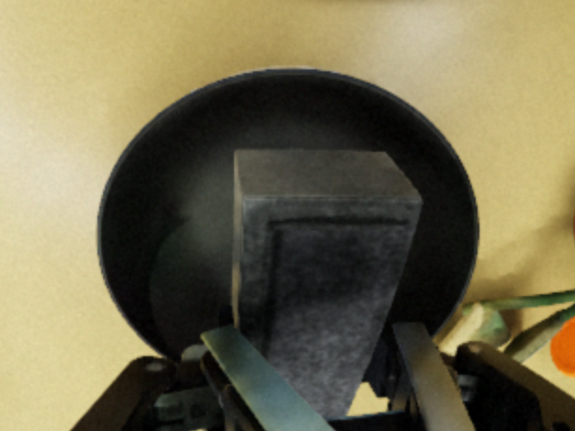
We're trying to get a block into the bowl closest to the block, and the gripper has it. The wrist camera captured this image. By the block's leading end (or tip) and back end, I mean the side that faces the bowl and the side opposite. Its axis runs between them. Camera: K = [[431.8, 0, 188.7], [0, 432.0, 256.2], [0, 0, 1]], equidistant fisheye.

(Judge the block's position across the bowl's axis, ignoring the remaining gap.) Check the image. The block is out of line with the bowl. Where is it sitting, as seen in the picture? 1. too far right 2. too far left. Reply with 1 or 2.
1

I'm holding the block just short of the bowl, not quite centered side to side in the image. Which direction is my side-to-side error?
Rightward.

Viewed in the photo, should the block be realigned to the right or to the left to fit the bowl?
Left

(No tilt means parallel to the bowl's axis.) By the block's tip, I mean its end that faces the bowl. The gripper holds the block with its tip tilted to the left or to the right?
The tip is tilted to the left.

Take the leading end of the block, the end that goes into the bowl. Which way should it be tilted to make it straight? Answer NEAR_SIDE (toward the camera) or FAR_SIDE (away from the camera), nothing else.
FAR_SIDE

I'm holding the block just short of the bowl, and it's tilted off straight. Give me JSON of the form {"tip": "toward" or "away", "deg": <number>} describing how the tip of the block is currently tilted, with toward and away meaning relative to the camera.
{"tip": "toward", "deg": 4}
